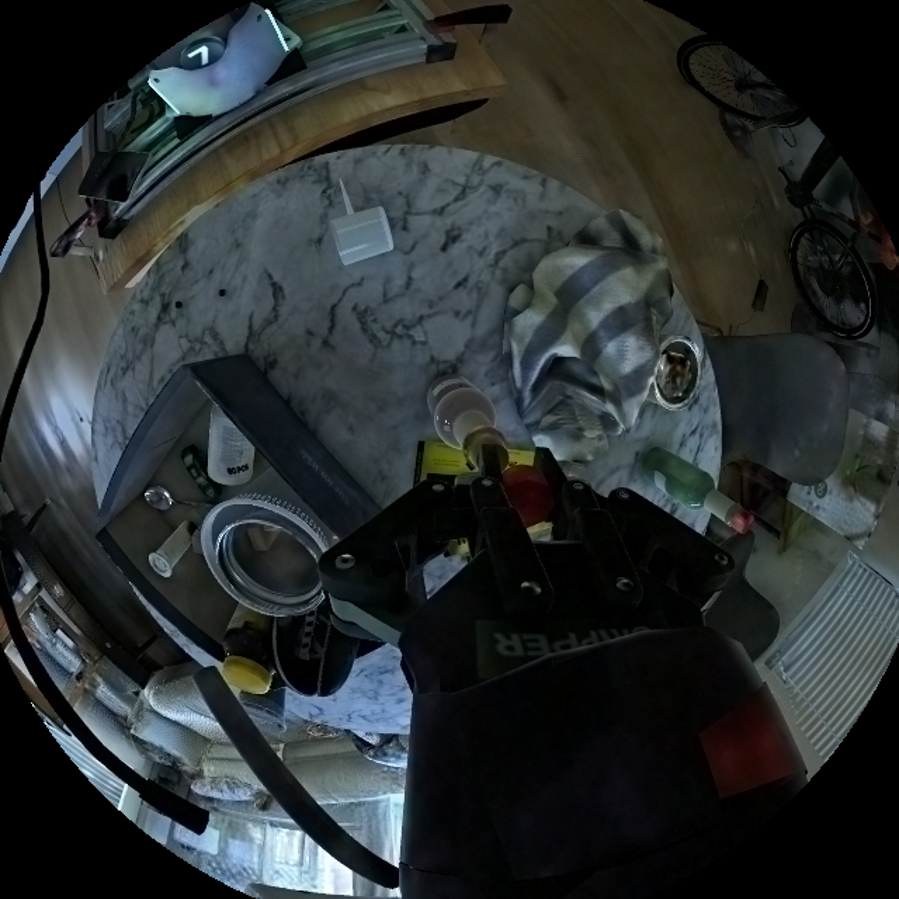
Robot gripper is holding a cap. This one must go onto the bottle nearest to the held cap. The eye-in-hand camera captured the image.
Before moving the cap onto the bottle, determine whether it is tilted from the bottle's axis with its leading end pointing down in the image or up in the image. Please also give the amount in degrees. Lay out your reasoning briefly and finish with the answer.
Leading end at (520, 488)
10 mm back along its center line: (524, 499)
If it were straight, that would be at (528, 498)
The difference has a component of 1.0 px down in the image
At about 2.09 px/mm, that's 1.0 / 2.09 = 0.5 mm
Its back end leans asin(0.5 / 10) = 3° that way, so its leading end points up in the image
So: up, 3°
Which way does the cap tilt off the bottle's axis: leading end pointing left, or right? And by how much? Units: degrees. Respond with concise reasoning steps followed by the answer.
Leading end at (520, 488)
10 mm back along its center line: (524, 499)
If it were straight, that would be at (528, 498)
The difference has a component of 3.1 px left
At about 2.22 px/mm, that's 3.1 / 2.22 = 1.4 mm
Its back end leans asin(1.4 / 10) = 8° that way, so its leading end points right
So: right, 8°
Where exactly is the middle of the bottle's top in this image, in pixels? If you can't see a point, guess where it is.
(493, 460)
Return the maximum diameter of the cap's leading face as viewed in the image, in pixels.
52 px
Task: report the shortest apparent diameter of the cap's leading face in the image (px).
45 px
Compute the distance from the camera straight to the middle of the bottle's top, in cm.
18.0 cm
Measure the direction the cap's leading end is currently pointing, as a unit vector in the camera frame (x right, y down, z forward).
[0.01, -0.38, 0.92]
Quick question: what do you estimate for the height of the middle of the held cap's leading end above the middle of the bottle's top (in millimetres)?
33.5 mm
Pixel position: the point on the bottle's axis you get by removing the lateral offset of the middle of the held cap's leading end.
(511, 487)
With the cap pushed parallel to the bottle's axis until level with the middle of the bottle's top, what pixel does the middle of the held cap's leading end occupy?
(501, 460)
